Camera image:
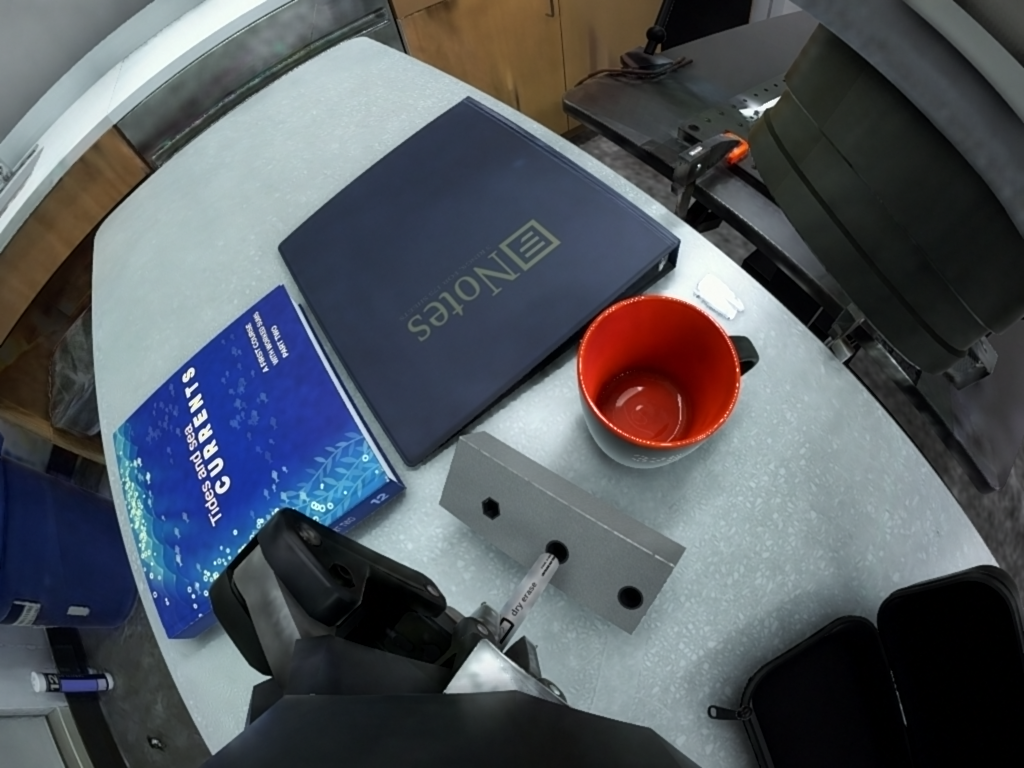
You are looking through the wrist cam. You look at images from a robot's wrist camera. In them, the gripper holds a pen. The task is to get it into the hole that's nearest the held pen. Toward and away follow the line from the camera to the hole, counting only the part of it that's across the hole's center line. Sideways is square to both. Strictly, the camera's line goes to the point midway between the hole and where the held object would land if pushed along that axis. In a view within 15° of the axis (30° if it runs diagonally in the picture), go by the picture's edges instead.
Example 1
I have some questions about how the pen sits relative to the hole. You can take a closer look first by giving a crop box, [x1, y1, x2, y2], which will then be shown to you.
[470, 520, 580, 630]
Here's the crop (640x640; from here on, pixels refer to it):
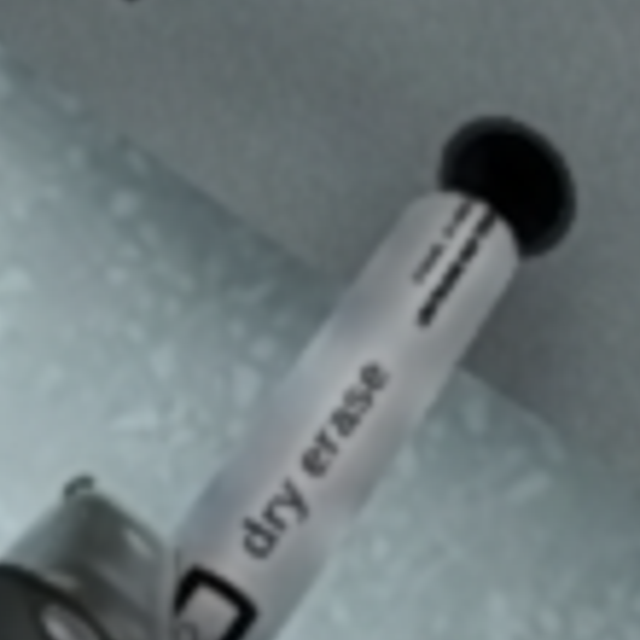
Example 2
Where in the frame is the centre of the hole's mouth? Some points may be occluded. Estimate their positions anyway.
(506, 188)
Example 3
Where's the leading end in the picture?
(461, 239)
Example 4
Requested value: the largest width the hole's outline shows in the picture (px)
124 px
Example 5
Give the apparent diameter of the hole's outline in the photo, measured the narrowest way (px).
102 px
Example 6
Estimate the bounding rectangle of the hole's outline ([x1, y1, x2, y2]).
[451, 130, 562, 245]
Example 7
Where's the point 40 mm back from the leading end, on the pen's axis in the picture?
(248, 551)
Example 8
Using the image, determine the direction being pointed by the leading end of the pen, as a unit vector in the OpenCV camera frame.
[0.43, -0.25, 0.87]
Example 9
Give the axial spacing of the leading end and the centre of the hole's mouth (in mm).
14.8 mm
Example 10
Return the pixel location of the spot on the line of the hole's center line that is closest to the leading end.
(421, 251)
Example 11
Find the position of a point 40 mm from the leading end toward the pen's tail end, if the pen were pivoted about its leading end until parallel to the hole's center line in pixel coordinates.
(180, 444)
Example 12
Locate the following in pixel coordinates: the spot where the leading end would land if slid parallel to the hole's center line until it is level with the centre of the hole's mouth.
(545, 175)
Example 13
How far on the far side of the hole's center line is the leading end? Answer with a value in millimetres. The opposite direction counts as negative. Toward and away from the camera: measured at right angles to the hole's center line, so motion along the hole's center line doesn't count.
-4.1
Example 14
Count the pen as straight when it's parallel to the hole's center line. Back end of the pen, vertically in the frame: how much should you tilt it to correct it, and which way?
13°, up
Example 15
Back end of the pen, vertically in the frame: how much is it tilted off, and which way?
13°, down
